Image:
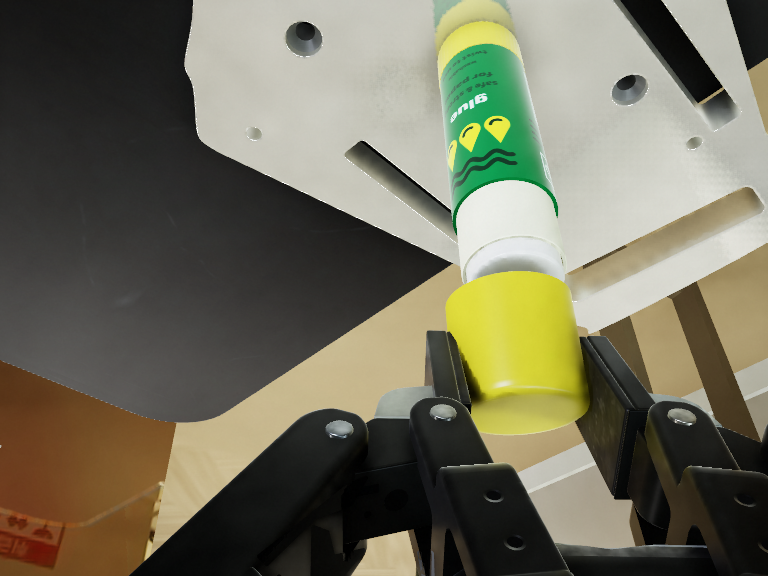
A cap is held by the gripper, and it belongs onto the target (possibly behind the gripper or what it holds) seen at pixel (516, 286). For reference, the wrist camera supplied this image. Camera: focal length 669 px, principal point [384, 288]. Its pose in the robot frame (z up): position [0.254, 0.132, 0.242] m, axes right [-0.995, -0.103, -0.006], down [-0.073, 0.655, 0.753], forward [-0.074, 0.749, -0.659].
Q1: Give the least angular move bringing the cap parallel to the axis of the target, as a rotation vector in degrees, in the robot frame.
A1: [10, 3, 0]

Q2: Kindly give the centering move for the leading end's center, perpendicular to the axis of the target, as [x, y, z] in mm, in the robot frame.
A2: [-2.6, -1.1, 0.0]

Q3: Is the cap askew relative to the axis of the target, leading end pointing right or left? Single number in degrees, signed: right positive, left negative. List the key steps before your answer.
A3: Leading end at [507, 303]
20 mm back along its center line: [517, 377]
If it were straight, that would be at [517, 369]
The difference has a component of 1.5 px left
At about 4.35 px/mm, that's 1.5 / 4.35 = 0.3 mm
Its tail end leans asin(0.3 / 20) = 1° that way, so its leading end points right
Final answer: +1

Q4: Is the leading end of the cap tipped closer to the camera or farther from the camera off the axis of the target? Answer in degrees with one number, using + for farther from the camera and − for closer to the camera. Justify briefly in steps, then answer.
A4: If it were straight, the cap would be seen about 51° from end-on
It's seen about 61° from end-on
Its tail end leans 61 - 51 = 10° farther from the camera, so its leading end points closer to the camera
Final answer: -10

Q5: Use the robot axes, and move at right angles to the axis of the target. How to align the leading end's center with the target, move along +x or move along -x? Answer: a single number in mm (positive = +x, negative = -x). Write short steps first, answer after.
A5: Move right ≈ 2.8 mm, along [-0.94, -0.34, 0.00]
Move farther from the camera ≈ -0.2 mm, along [-0.34, 0.94, 0.00]
x: 2.8 × -0.94 + -0.2 × -0.34 = -2.6 mm
Final answer: -2.6

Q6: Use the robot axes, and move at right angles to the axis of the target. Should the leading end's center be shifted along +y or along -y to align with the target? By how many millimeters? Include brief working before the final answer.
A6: Move right ≈ 2.8 mm, along [-0.94, -0.34, 0.00]
Move farther from the camera ≈ -0.2 mm, along [-0.34, 0.94, 0.00]
y: 2.8 × -0.34 + -0.2 × 0.94 = -1.1 mm
Final answer: 1.1 mm -y

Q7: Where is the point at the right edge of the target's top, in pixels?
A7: [565, 279]

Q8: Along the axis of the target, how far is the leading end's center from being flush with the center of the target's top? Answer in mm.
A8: 4.9 mm

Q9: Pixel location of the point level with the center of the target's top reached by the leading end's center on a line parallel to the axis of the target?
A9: [505, 288]
